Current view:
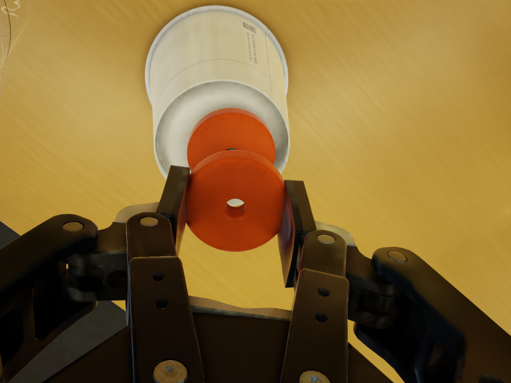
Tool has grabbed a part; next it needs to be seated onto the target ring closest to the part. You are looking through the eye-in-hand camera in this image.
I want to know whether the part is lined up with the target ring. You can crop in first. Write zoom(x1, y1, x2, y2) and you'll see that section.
zoom(150, 100, 330, 280)
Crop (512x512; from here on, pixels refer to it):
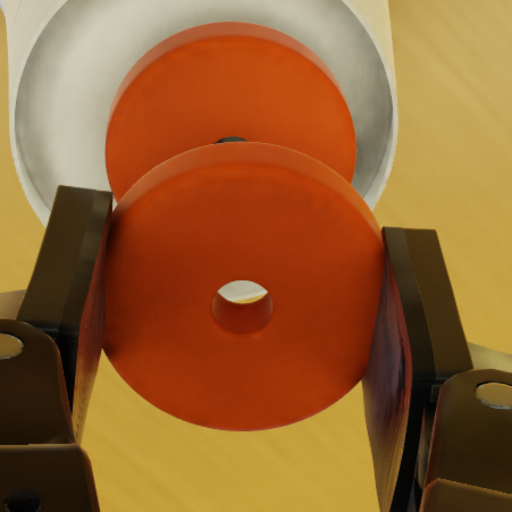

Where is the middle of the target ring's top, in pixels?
(231, 161)

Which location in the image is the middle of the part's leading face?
(243, 272)

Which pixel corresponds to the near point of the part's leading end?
(228, 138)

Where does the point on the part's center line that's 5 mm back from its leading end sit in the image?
(242, 290)

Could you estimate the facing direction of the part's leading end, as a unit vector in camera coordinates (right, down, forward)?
[-0.03, -0.45, 0.89]

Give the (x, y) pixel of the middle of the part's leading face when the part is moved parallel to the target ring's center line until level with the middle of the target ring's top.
(231, 173)

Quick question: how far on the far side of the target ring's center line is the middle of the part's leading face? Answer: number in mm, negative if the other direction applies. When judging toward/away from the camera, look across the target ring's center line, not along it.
1.9

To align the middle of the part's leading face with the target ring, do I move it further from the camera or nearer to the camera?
nearer

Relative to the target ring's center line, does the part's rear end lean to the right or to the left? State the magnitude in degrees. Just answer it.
left, 3.3°

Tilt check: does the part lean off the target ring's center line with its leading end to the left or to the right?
right
